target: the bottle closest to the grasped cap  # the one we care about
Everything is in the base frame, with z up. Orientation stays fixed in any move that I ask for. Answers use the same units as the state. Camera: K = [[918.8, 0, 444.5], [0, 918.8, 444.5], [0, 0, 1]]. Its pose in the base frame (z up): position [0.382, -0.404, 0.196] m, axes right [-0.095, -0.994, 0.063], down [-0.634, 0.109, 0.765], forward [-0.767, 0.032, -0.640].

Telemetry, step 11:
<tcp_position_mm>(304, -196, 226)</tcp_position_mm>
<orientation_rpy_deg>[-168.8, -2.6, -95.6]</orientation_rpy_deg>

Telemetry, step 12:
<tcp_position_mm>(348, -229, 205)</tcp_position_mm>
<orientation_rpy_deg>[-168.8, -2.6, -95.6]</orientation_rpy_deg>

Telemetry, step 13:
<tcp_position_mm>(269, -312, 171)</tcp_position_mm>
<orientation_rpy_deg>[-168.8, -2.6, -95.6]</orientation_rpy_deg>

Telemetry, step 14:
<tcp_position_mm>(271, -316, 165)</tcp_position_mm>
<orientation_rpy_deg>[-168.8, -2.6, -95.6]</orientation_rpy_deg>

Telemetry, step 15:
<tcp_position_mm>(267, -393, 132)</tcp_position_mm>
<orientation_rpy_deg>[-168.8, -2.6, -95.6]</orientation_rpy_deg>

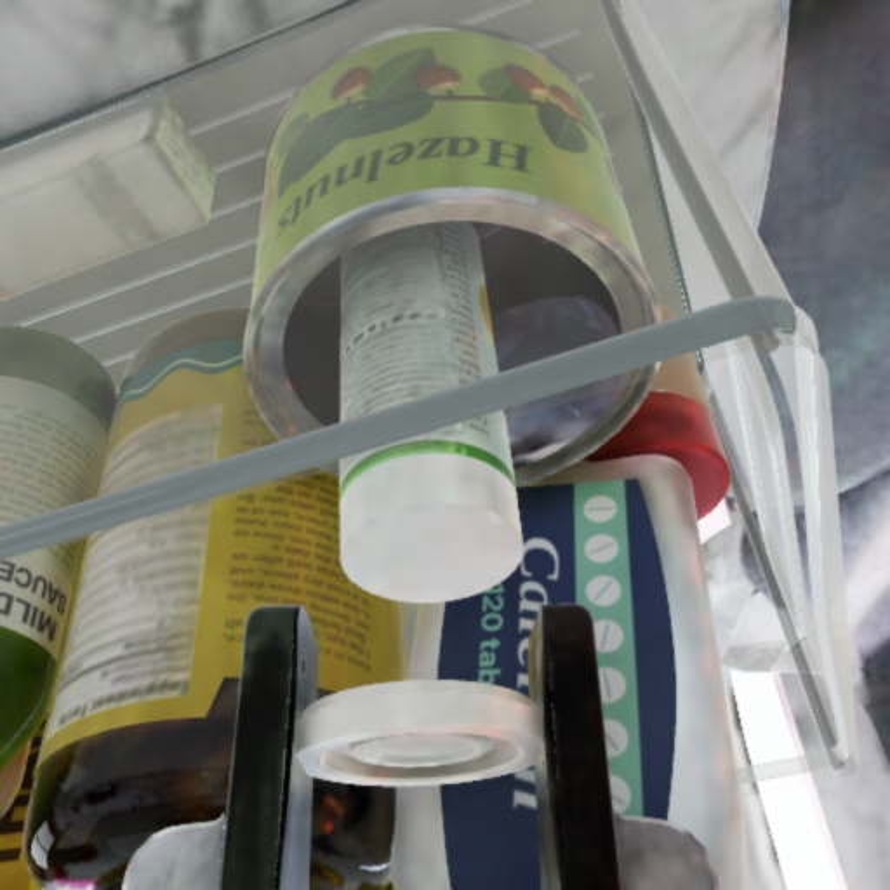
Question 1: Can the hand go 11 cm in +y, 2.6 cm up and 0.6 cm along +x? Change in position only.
(6, 110, 26)
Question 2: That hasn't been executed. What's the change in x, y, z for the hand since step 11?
(-37, -197, -94)
